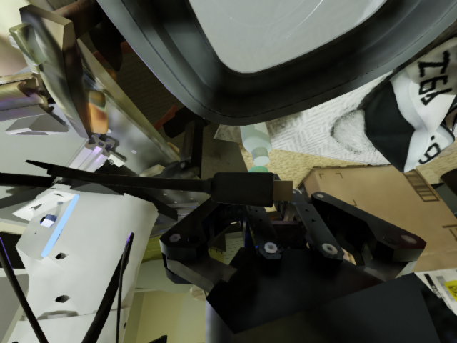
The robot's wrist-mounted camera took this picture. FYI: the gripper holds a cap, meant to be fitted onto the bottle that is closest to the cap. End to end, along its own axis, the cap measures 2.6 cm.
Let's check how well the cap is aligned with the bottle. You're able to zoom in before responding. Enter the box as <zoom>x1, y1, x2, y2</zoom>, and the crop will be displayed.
<zoom>200, 120, 300, 220</zoom>
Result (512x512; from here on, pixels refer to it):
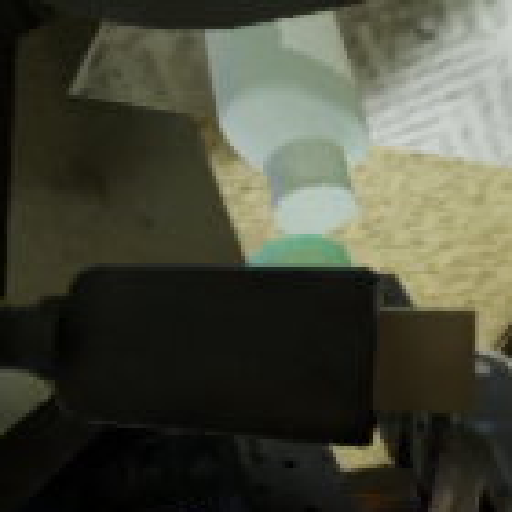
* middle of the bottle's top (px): [314, 211]
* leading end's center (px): [297, 272]
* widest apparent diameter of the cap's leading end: 108 px
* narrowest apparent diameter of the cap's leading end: 76 px
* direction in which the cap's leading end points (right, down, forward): [0.00, -0.67, 0.74]
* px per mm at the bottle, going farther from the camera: 2.7
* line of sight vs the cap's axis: 44°
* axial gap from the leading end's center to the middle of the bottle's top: 10.6 mm
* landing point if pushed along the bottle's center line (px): [288, 232]
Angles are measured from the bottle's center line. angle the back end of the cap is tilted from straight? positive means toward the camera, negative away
+14°
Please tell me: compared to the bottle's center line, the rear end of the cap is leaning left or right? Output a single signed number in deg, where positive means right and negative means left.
0
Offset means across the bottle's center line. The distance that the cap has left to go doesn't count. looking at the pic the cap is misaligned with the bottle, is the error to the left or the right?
to the left
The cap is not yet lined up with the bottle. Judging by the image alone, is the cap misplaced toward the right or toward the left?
Toward the left
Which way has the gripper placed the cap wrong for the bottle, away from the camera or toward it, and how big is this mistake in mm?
Away from the camera, 5.7 mm.
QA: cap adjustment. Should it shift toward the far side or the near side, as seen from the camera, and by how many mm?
Near side, 5.7 mm
